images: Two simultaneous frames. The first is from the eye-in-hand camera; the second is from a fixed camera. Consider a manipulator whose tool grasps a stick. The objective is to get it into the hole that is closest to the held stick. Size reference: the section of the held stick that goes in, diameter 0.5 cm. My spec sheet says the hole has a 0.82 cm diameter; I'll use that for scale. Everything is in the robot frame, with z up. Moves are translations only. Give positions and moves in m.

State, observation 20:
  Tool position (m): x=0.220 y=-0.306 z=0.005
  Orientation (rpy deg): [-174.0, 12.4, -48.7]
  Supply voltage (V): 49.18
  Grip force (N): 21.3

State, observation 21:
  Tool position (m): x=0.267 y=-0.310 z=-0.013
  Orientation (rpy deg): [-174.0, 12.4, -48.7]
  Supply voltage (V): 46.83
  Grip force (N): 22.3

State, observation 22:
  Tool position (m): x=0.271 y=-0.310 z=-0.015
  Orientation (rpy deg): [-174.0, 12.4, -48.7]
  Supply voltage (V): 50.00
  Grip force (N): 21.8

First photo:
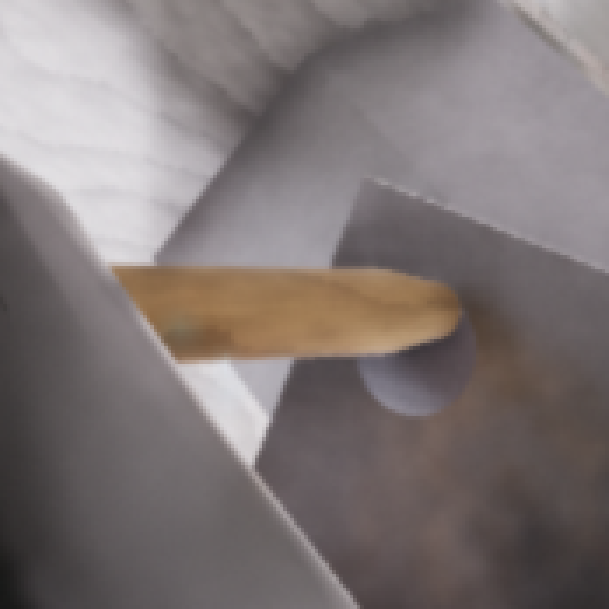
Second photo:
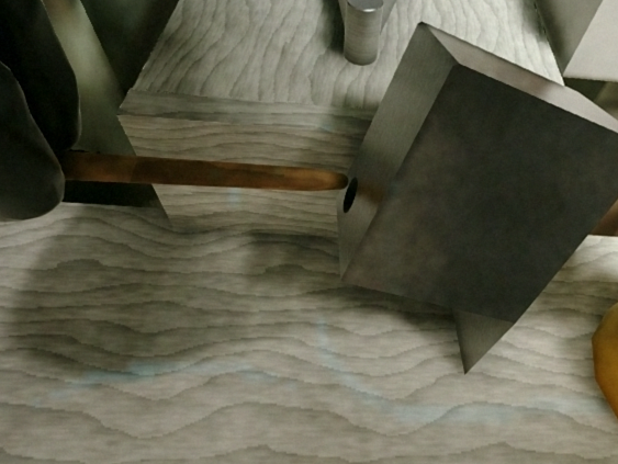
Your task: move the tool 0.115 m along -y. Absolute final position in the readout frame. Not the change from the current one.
x=0.271 y=-0.425 z=-0.015
